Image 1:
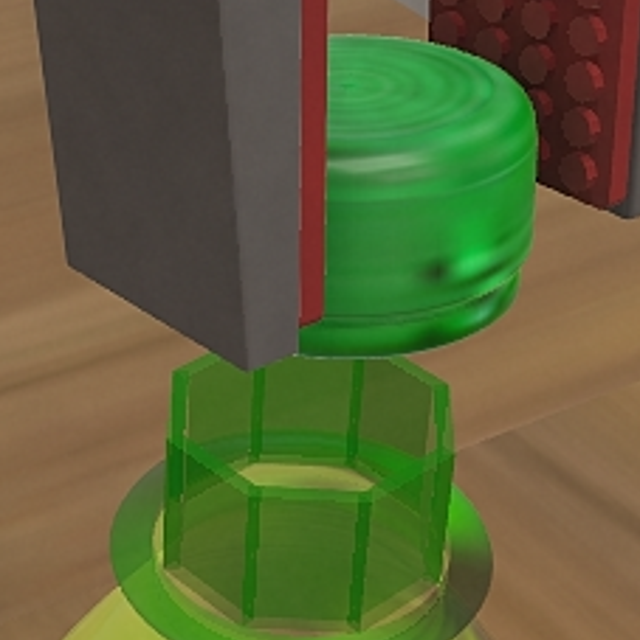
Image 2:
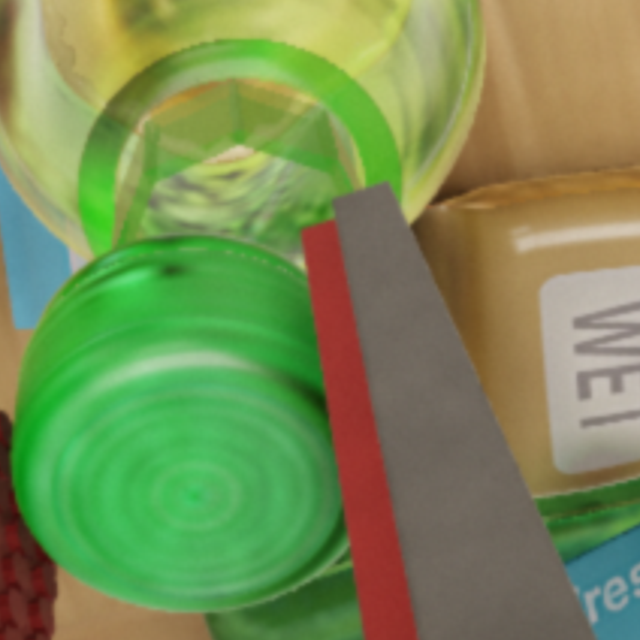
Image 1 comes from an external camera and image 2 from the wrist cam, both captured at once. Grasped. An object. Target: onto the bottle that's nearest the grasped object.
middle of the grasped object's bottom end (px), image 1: (347, 281)
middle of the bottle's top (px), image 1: (310, 411)
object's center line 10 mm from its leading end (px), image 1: (347, 169)
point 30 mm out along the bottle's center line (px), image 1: (334, 80)
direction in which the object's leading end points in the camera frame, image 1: [0.02, 0.90, 0.43]
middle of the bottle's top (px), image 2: (245, 255)
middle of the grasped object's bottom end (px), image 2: (189, 363)
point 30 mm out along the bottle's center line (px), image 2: (263, 434)
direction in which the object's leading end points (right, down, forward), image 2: [0.02, -0.51, 0.86]
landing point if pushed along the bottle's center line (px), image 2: (188, 324)
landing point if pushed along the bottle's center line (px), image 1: (341, 353)
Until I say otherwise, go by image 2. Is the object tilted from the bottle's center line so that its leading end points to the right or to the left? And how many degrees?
0.8° left
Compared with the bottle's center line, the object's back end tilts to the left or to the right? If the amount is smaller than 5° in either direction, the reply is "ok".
ok
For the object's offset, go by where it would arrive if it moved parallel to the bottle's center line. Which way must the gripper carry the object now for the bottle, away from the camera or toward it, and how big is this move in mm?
Toward the camera, 6.8 mm.
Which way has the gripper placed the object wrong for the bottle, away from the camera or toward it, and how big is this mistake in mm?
Away from the camera, 6.8 mm.
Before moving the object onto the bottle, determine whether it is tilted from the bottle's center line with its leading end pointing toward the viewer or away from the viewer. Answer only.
toward
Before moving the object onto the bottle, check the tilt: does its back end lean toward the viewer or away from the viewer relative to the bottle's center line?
away
